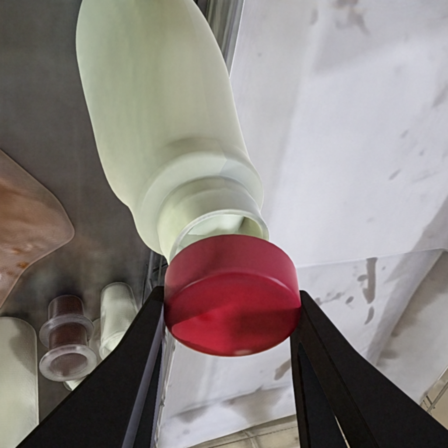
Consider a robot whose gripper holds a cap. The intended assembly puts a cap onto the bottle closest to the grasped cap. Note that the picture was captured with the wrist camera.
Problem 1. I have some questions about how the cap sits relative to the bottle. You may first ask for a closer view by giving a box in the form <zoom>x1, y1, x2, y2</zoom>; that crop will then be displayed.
<zoom>140, 160, 360, 380</zoom>
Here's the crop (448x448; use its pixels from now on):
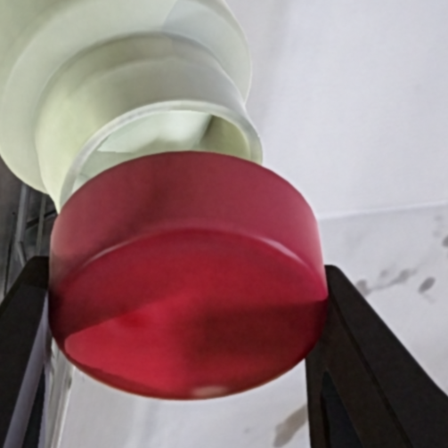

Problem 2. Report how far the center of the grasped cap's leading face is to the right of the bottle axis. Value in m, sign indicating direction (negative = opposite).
-0.0007

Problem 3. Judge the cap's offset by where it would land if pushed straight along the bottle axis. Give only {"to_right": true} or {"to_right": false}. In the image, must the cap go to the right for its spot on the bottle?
{"to_right": true}

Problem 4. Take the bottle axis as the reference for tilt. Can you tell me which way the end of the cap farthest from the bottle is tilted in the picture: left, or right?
Left

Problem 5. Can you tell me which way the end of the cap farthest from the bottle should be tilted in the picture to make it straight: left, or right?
Right

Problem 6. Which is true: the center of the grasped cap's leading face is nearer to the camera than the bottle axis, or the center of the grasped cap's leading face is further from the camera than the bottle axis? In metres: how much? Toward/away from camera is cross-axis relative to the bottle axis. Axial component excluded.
nearer, 0.0005 m

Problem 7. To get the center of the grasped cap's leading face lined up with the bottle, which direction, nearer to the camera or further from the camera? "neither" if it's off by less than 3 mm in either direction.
neither

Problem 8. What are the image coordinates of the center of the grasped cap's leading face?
[185, 247]

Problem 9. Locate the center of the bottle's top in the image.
[163, 186]

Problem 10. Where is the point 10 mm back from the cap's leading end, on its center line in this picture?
[187, 302]

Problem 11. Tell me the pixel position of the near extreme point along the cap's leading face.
[145, 153]

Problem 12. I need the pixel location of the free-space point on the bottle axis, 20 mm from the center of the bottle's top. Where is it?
[205, 280]

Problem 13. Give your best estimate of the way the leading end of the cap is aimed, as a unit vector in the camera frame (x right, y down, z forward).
[-0.02, -0.66, 0.75]

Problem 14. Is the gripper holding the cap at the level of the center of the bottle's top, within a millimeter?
no

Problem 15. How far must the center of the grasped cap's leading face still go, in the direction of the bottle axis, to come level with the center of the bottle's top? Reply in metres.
0.0135 m

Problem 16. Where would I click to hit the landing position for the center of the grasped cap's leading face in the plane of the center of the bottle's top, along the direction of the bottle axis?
[158, 186]

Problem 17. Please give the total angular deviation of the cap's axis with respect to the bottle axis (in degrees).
16°
